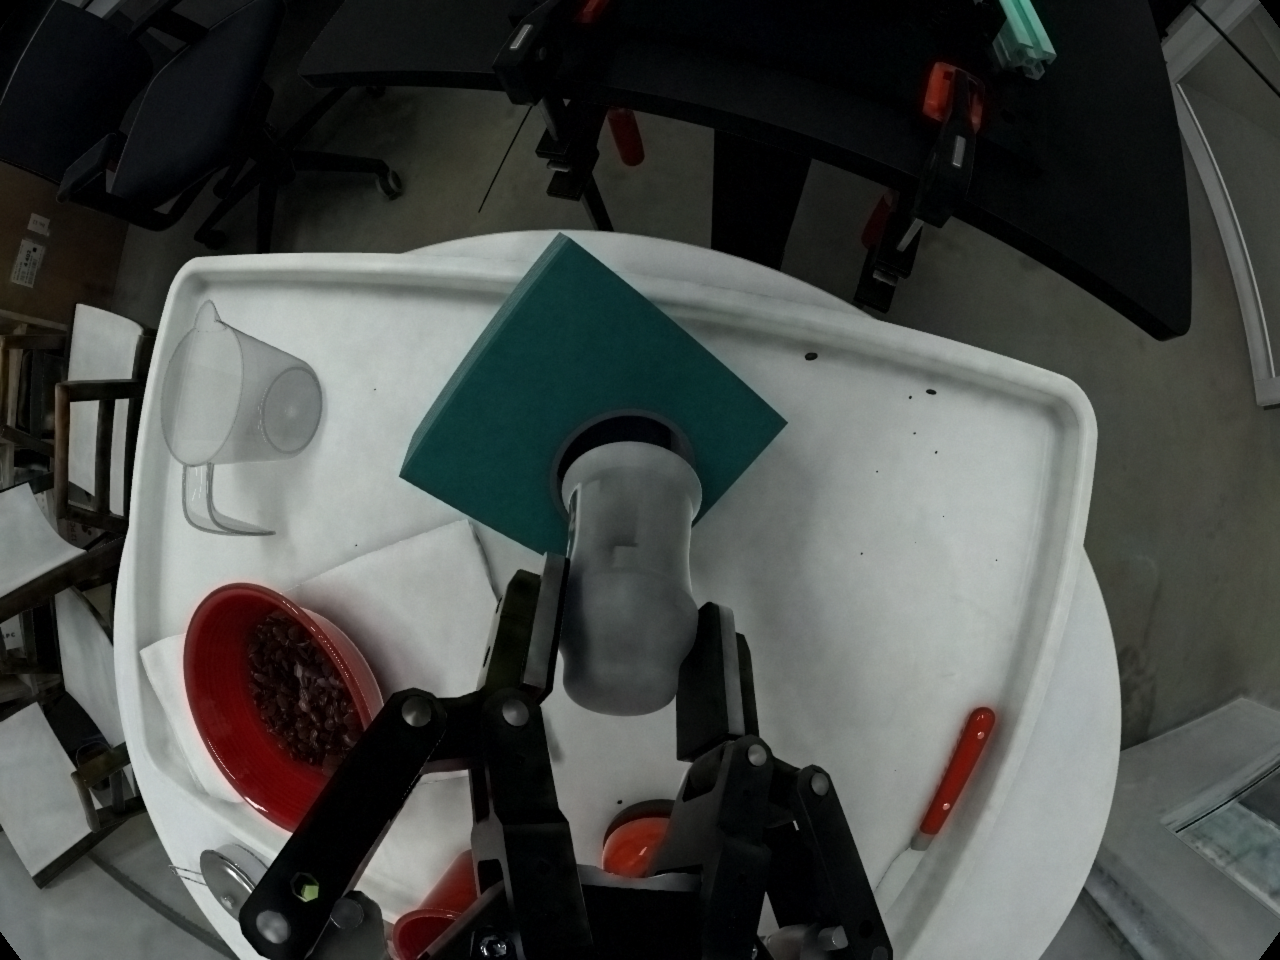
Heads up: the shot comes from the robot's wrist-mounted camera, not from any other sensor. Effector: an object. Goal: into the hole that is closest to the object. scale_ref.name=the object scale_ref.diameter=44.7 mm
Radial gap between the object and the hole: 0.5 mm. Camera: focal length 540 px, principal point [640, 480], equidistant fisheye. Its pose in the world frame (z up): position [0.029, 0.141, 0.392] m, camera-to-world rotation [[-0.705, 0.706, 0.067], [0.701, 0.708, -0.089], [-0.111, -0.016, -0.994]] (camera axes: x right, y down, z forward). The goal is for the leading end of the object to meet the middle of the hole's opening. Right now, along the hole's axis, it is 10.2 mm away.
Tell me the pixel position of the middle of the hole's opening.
[624, 478]

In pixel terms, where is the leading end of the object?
[631, 493]

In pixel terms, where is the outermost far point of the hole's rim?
[645, 528]

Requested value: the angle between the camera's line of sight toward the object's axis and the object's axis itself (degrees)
46°

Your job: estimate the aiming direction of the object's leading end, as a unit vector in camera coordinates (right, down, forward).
[0.03, -0.70, 0.72]

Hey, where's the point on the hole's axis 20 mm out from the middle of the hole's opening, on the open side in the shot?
[637, 509]

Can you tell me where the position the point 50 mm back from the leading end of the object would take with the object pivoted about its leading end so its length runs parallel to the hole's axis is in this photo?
[675, 595]

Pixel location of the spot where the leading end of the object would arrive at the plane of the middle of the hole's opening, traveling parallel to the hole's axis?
[625, 478]

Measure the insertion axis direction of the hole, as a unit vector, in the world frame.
[-0.12, -0.58, -0.81]

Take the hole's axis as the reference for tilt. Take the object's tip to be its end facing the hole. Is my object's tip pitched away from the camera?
No.

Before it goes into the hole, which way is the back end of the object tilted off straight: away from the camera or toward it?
The back end is tilted 9° away from the camera.

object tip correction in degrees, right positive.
-19

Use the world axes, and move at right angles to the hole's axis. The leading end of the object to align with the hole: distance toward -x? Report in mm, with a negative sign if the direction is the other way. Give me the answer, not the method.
0

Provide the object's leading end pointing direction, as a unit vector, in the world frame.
[-0.47, -0.53, -0.71]

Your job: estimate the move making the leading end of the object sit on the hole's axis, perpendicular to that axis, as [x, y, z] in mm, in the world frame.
[0.3, -0.1, 0.0]
